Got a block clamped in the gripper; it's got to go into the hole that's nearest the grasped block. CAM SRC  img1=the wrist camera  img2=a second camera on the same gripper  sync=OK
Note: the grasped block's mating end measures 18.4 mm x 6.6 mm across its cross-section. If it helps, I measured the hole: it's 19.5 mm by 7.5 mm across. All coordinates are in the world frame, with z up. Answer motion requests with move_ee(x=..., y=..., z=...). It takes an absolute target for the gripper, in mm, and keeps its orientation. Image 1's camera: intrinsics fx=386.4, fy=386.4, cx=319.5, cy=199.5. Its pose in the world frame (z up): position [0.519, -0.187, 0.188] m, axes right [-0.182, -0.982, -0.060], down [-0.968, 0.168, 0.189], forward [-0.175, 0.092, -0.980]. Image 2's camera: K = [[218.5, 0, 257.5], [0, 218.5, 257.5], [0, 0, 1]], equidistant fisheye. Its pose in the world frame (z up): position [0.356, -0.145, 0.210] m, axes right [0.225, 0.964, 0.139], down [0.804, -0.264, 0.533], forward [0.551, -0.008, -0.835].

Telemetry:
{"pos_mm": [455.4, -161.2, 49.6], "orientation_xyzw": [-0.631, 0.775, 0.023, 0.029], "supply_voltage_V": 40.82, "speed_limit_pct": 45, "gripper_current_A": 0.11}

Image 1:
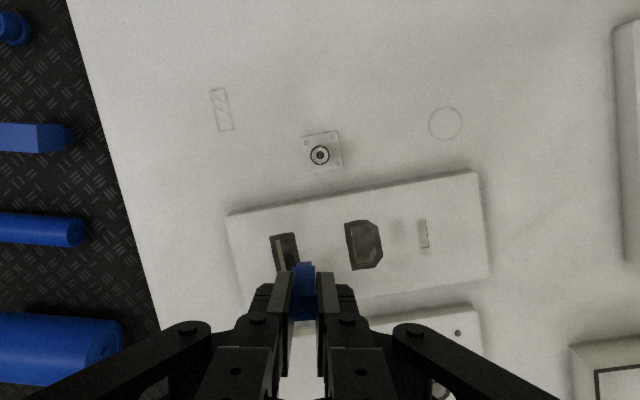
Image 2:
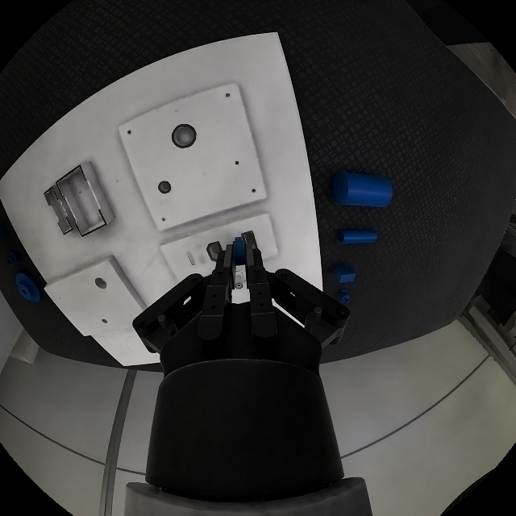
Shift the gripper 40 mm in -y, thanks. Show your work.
Now at [455.4, -161.2, 49.6]
Move by [0.0, -40.0, 0.0]
x: 455.4 + 0.0 = 455.4
y: -161.2 - 40.0 = -201.2
z: 49.6 + 0.0 = 49.6
Final answer: move_ee(x=455.4, y=-201.2, z=49.6)
